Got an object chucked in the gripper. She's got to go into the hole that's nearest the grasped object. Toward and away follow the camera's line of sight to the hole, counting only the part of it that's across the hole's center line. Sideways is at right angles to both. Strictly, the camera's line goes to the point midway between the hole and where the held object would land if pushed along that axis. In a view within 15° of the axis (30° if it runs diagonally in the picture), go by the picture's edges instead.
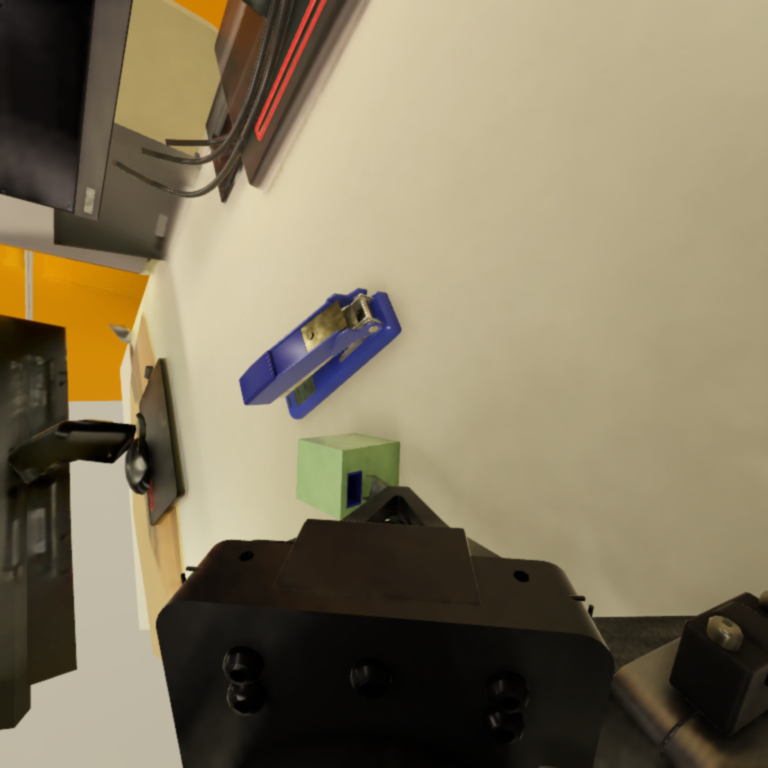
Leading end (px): [367, 486]
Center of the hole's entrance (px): [354, 489]
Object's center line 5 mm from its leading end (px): [373, 490]
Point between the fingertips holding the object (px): [397, 508]
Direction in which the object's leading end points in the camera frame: [-0.64, -0.19, 0.75]
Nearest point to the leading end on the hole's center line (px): [364, 492]
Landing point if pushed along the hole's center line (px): [357, 482]
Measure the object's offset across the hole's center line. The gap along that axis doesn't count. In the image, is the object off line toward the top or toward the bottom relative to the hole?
Toward the top
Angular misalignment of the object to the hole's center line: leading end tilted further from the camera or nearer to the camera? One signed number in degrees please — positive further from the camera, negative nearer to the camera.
0.5
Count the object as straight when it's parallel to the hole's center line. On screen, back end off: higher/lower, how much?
Lower, 11.0°
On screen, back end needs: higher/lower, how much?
Higher, 11.0°
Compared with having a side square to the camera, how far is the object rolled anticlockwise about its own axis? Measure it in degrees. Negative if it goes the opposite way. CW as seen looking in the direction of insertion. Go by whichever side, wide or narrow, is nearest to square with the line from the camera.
26.3
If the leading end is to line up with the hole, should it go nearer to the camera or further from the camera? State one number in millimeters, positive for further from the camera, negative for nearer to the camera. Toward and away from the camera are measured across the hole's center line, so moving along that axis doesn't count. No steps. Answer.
-0.7
